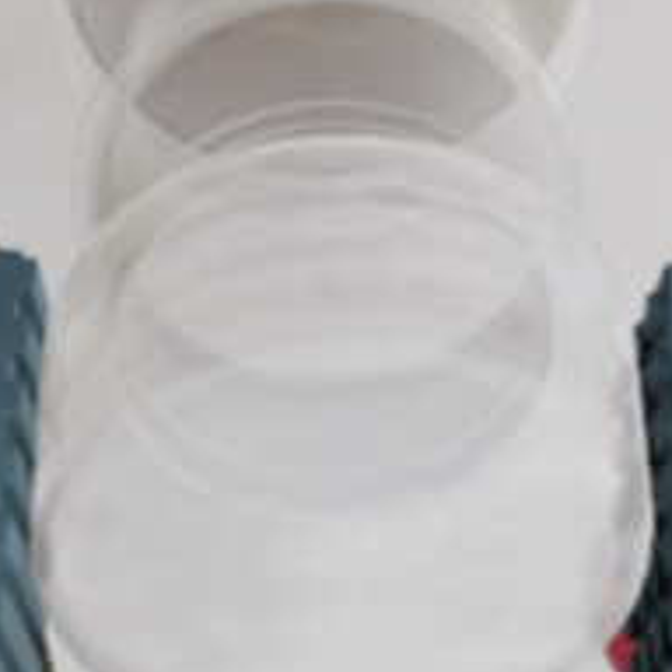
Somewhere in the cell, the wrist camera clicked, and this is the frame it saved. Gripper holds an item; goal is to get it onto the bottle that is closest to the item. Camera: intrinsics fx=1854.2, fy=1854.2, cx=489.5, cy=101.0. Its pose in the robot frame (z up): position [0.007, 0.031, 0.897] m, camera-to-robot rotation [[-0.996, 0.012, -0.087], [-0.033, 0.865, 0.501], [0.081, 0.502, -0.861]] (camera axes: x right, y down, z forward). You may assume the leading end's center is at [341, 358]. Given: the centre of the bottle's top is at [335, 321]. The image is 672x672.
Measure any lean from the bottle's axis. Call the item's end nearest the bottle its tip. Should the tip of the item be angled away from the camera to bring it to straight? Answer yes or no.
yes

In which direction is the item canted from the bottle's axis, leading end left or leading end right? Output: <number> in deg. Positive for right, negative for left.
0

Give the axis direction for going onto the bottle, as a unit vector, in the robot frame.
[0.00, 0.00, -1.00]

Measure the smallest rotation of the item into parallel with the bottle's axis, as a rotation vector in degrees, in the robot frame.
[5, 0, 0]

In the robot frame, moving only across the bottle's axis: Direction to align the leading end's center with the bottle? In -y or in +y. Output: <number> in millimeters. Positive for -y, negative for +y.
0.6

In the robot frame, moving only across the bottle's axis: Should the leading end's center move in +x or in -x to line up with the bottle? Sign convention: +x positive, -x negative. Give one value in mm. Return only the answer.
0.4

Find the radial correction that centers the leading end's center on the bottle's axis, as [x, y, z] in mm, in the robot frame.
[0.4, -0.6, 0.0]

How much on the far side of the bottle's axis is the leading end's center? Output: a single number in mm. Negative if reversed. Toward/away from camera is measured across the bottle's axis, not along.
0.6

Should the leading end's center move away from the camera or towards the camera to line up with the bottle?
towards

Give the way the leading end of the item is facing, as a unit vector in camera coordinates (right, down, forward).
[-0.09, -0.58, 0.81]

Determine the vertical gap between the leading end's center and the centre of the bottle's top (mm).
3.7 mm

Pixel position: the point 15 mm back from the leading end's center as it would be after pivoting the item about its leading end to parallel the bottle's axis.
[343, 500]

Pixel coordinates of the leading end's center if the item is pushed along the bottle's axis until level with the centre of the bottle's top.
[340, 327]

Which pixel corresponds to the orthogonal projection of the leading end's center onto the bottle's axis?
[335, 352]
